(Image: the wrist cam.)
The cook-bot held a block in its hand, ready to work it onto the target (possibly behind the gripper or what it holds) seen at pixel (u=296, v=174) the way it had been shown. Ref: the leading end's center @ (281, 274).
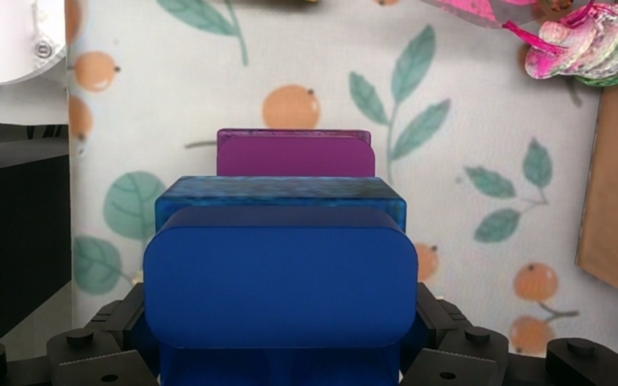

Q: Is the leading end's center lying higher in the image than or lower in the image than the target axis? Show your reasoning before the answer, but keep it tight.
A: Leading end at (281, 274), target at (296, 174)
Gap along the axis ≈ 36.8 mm
Pushed straight on, it lands at (279, 248)
Its miss has a component of 74.0 px toward the bottom of the picture
Scale that way ≈ 2.65 px/mm
Offset = 74.0 / 2.65 = 27.9 mm
So: Lower
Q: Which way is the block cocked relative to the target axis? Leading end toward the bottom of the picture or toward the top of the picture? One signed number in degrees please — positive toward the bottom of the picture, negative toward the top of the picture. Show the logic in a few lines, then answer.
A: Leading end at (281, 274)
50 mm back along its center line: (281, 342)
If it were straight, that would be at (284, 333)
The difference has a component of 9.2 px toward the bottom of the picture
At about 4.15 px/mm, that's 9.2 / 4.15 = 2.2 mm
Its tail end leans asin(2.2 / 50) = 3° that way, so its leading end points toward the top of the picture
So: -3
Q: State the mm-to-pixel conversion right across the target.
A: 2.7
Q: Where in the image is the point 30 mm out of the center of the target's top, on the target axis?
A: (300, 183)
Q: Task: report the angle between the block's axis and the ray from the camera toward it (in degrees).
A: 18°
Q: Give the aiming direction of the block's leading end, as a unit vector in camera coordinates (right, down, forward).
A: [-0.05, -0.18, 0.98]
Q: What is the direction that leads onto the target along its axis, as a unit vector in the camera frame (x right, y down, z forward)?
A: [-0.06, -0.13, 0.99]
